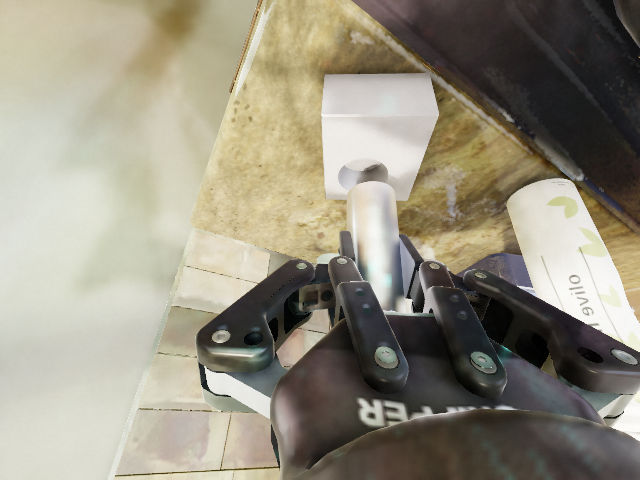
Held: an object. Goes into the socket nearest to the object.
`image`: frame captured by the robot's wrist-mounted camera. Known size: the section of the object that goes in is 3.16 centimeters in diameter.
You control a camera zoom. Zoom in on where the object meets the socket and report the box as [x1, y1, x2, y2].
[270, 120, 490, 340]
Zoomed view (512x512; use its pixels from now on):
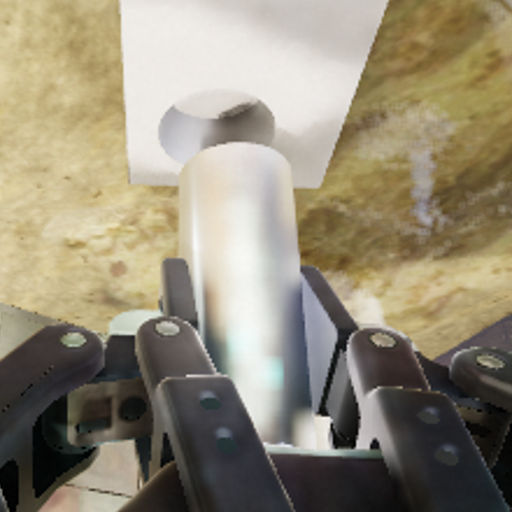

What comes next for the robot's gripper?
Swing the object's rear end 3.7° to the near side, pivoting on its leading end. Move the object 4.9 mm left and 5.0 mm to the far side. Then slide it straight in.
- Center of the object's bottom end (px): (234, 176)
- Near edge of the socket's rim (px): (213, 89)
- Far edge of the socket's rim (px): (217, 170)
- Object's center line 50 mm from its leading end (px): (240, 342)
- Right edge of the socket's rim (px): (276, 128)
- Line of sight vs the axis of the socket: 47.7°
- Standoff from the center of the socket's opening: 21.1 mm
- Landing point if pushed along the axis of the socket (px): (231, 120)
